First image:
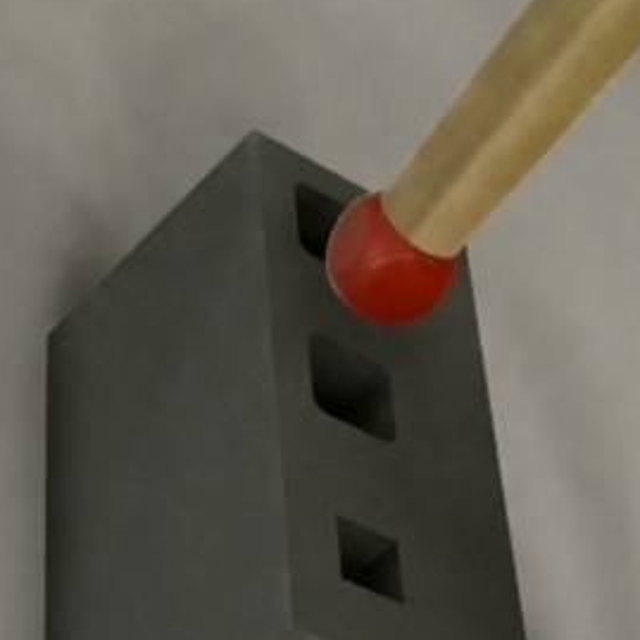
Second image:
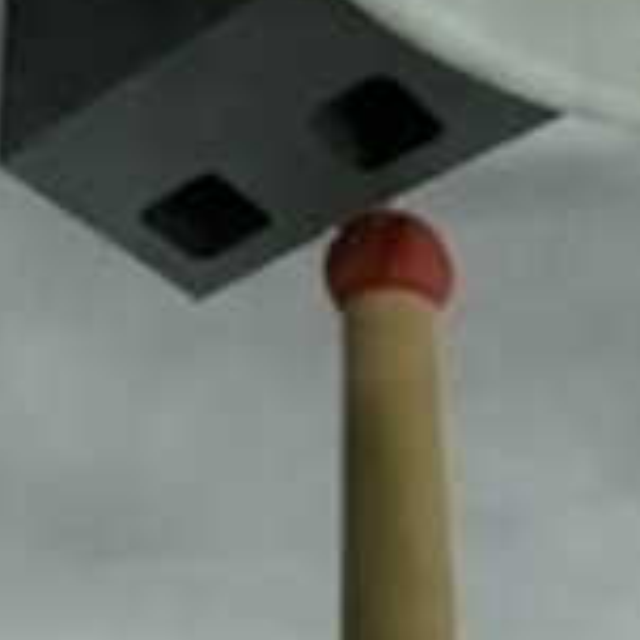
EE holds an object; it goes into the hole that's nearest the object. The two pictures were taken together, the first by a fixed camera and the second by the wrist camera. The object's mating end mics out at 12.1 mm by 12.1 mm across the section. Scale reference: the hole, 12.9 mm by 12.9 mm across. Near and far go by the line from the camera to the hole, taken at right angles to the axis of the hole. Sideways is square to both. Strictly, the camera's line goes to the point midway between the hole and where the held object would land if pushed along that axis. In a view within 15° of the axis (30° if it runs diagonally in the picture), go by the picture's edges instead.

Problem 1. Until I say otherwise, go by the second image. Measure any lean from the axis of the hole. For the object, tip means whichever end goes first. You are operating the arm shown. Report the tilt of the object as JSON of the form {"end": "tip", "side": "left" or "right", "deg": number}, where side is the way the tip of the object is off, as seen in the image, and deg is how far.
{"end": "tip", "side": "right", "deg": 2.3}
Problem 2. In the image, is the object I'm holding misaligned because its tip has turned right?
Yes
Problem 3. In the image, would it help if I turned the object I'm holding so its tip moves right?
No
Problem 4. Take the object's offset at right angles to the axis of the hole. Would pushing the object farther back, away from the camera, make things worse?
Yes
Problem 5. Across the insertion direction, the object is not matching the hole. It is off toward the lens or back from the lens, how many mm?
Back from the lens, 8 mm.
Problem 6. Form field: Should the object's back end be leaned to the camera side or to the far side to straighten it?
The back end should be leaned 7.4° to the camera side.
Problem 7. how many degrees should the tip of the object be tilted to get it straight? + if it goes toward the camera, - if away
-7.4°
